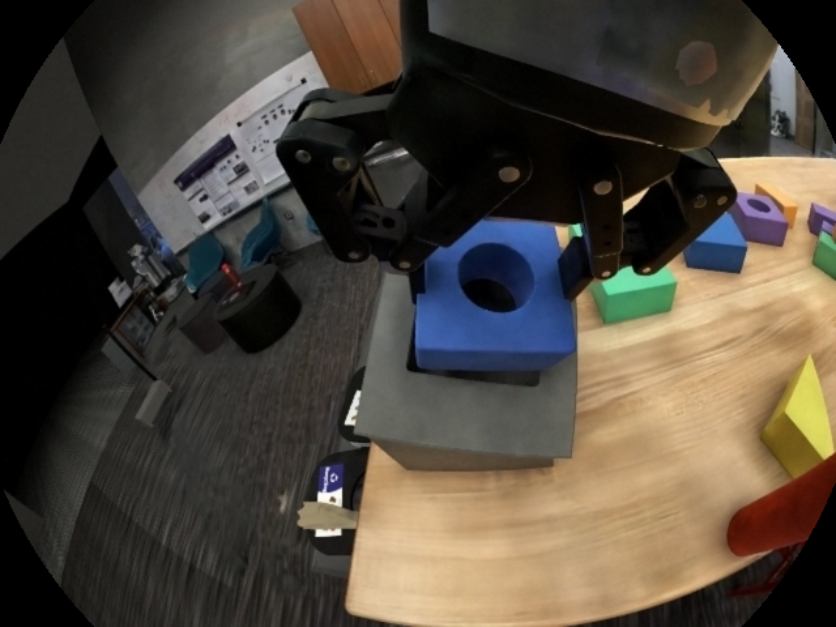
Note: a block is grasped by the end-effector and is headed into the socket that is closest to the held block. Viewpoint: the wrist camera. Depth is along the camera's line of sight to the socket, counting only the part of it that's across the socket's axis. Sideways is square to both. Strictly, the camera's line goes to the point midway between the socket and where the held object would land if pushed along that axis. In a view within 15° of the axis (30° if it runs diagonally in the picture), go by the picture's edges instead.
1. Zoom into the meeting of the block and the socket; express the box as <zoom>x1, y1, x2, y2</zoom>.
<zoom>350, 240, 620, 510</zoom>
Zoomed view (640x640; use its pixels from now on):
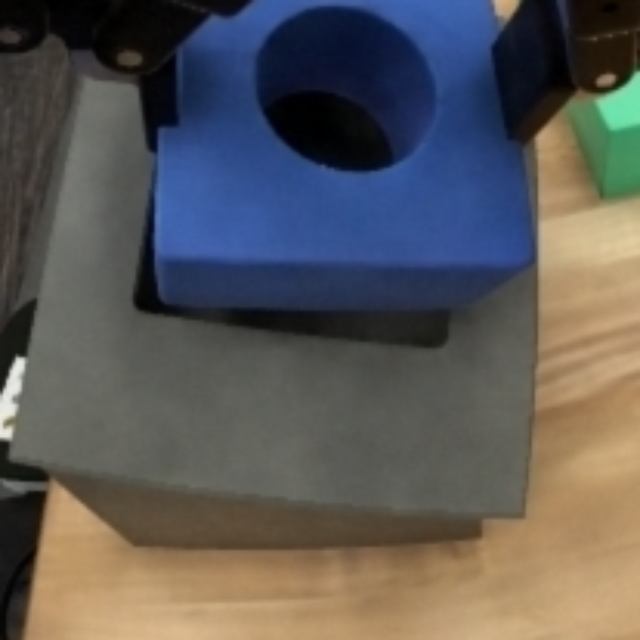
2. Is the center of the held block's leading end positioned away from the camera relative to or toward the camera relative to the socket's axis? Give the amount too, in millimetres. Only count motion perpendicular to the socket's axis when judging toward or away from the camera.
Away, 4.9 mm
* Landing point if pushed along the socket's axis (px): [315, 163]
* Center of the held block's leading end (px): [316, 160]
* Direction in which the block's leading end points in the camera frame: [0.03, 0.39, 0.92]
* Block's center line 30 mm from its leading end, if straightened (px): [339, 106]
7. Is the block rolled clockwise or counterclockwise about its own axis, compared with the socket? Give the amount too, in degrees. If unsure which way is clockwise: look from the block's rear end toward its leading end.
Counterclockwise, 6°
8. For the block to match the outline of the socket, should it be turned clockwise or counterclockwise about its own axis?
Clockwise
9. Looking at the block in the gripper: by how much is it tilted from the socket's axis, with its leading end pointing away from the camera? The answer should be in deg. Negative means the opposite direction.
-2
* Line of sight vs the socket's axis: 23°
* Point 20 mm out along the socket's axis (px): [322, 148]
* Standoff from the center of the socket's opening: 2.0 mm
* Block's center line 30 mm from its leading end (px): [339, 102]
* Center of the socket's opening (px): [308, 179]
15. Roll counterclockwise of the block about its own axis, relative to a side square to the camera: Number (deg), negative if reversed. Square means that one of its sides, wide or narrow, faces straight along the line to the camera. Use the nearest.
+22
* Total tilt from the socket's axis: 2°
